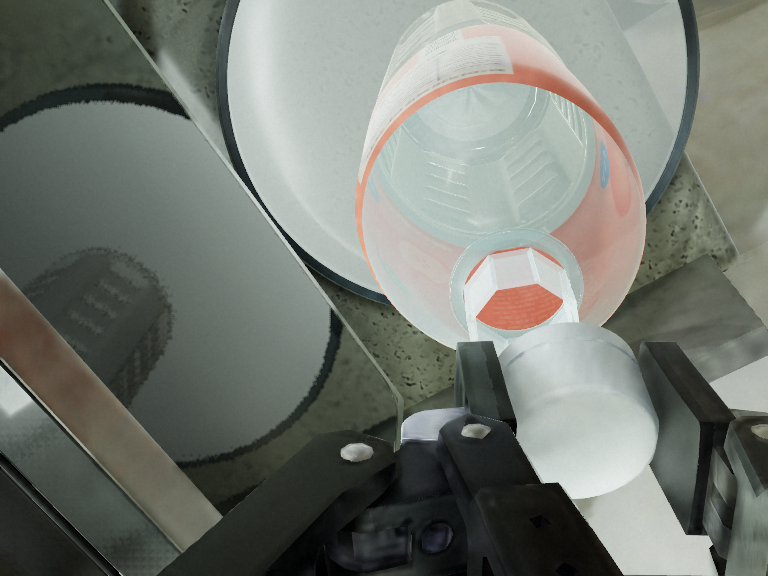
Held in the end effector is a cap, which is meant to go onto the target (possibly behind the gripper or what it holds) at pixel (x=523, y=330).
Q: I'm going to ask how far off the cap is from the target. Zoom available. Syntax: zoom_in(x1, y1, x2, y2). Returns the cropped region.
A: zoom_in(410, 260, 680, 530)
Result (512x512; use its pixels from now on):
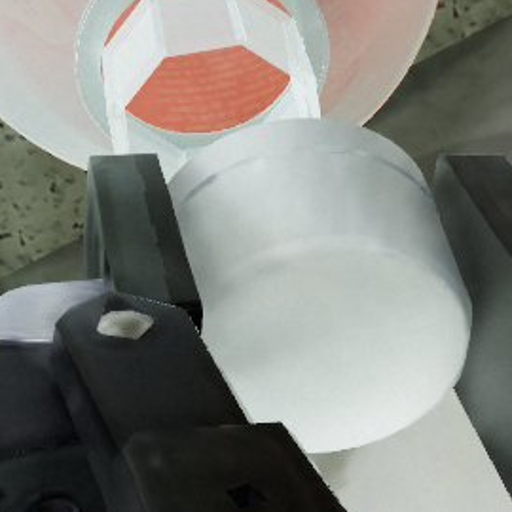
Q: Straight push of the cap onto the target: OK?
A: Not yet. Tilt the cap's back end 10° toward the camera, pivoting on its leading end. Shift the cap 6 mm left and 8 mm toward the camera. Then guide it straight on.
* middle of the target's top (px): (215, 133)
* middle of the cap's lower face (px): (289, 227)
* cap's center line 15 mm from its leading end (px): (315, 322)
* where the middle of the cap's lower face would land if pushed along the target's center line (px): (277, 182)
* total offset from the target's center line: 10 mm
